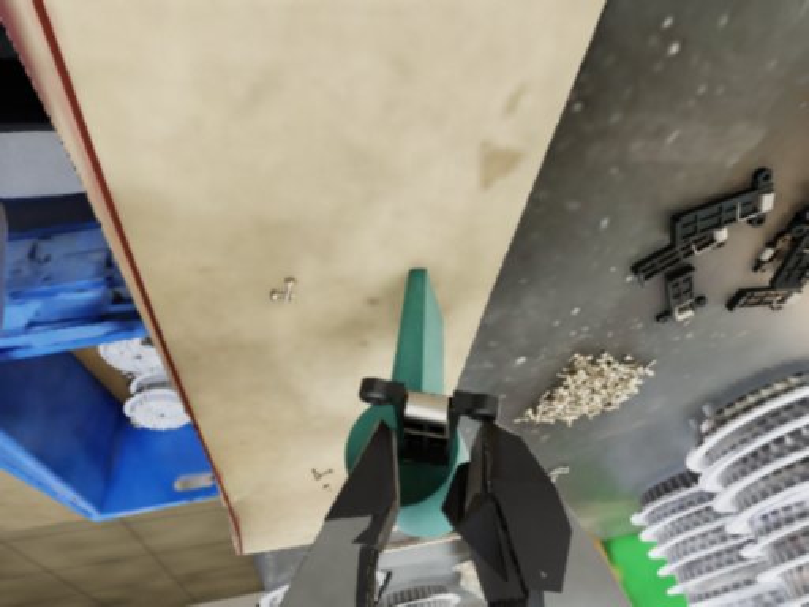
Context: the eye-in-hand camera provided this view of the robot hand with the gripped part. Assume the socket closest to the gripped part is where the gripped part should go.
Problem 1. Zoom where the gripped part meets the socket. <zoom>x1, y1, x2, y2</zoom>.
<zoom>310, 280, 530, 500</zoom>
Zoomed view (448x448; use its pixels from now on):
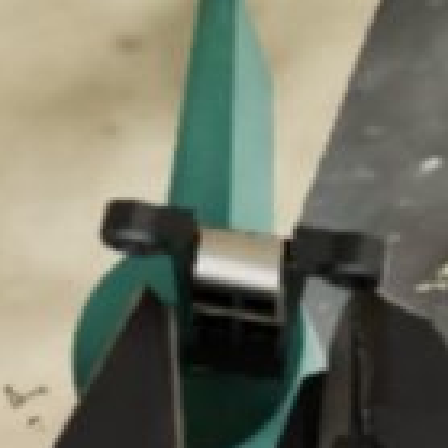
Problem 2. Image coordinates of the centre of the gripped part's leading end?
[235, 352]
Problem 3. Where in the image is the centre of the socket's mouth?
[185, 337]
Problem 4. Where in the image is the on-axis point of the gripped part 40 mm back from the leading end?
[238, 275]
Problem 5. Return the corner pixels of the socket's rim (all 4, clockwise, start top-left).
[130, 303], [248, 300], [244, 375], [120, 376]
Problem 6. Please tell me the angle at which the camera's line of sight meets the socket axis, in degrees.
26 deg
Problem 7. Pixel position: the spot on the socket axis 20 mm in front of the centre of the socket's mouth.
[149, 286]
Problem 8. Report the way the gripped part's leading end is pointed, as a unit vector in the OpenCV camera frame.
[0.03, 0.50, 0.87]
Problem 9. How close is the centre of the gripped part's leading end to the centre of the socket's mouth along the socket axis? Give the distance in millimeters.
8 mm
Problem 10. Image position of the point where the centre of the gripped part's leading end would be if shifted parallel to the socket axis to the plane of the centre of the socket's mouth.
[247, 371]
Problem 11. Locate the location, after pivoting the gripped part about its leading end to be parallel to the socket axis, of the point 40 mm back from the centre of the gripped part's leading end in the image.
[159, 229]
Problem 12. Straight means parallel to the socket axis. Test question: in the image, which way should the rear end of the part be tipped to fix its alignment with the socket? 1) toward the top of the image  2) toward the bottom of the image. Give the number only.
1
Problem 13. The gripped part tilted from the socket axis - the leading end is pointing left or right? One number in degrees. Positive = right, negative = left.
-13
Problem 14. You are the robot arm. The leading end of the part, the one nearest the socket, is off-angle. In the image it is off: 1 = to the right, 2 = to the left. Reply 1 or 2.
2
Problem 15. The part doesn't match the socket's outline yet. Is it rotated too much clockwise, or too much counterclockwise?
It's rotated too much clockwise.
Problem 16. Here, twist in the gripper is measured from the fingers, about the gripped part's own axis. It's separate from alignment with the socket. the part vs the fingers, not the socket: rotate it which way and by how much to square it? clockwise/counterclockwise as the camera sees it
counterclockwise, 8°
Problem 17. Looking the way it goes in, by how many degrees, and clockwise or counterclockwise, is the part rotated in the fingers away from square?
It's rotated 8° clockwise away from square.
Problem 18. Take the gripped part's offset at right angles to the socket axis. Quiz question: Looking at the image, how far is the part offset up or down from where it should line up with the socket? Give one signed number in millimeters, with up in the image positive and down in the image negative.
-6 mm
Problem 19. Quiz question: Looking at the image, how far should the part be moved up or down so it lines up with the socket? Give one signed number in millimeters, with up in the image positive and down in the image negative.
+6 mm
